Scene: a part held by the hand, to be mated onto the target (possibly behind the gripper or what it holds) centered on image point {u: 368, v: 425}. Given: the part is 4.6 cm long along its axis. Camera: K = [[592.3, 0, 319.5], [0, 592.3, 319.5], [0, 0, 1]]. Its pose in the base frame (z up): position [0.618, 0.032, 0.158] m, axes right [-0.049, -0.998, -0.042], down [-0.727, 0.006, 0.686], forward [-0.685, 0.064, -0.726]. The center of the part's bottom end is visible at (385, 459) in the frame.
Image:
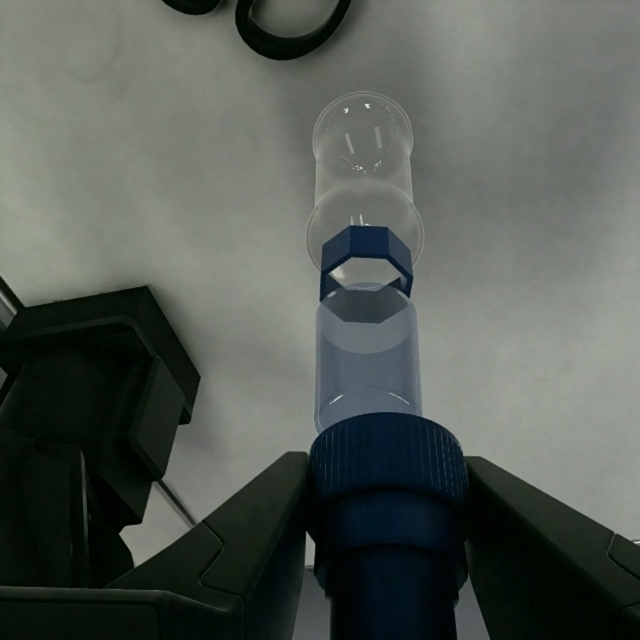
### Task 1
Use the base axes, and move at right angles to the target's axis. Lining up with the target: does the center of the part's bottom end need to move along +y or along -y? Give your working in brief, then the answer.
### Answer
Move right ≈ -2.9 mm, along [0.04, -1.00, 0.00]
Move to the far side ≈ -2.6 mm, along [-1.00, -0.04, 0.00]
y: -2.9 × -1.0 + -2.6 × -0.04 = 3.0 mm
=> +y
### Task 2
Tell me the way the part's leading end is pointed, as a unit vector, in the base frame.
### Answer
[-0.02, 0.00, -1.00]
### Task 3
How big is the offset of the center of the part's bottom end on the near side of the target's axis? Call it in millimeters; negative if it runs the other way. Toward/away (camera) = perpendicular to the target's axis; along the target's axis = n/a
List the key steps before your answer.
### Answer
Leading end at (385, 459), target at (368, 425)
Gap along the axis ≈ 5.8 mm
Pushed straight on, it lands at (384, 433)
Its miss has a component of 8.3 px to the far side
Scale that way ≈ 3.2 px/mm
Offset = 8.3 / 3.2 = 2.6 mm
=> -2.6
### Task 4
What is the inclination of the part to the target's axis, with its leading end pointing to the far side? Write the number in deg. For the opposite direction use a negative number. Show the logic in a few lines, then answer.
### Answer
Leading end at (385, 459)
30 mm back along its center line: (392, 634)
If it were straight, that would be at (392, 636)
The difference has a component of 1.7 px to the near side
At about 2.51 px/mm, that's 1.7 / 2.51 = 0.7 mm
Its rear end leans asin(0.7 / 30) = 1° that way, so its leading end points to the far side
=> 1
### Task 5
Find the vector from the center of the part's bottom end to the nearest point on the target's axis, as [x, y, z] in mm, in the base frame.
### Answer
[2.5, 3.0, 0.0]
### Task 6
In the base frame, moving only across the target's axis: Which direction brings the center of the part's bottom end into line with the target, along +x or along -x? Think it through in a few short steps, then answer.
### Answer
Move right ≈ -2.9 mm, along [0.04, -1.00, 0.00]
Move to the far side ≈ -2.6 mm, along [-1.00, -0.04, 0.00]
x: -2.9 × 0.04 + -2.6 × -1.0 = 2.5 mm
=> +x
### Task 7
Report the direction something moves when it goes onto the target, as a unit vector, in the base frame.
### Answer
[0.00, 0.00, -1.00]
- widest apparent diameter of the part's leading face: 154 px
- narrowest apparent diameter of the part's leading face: 89 px
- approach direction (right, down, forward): [0.04, -0.69, 0.73]
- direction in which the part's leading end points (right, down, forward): [0.04, -0.67, 0.74]
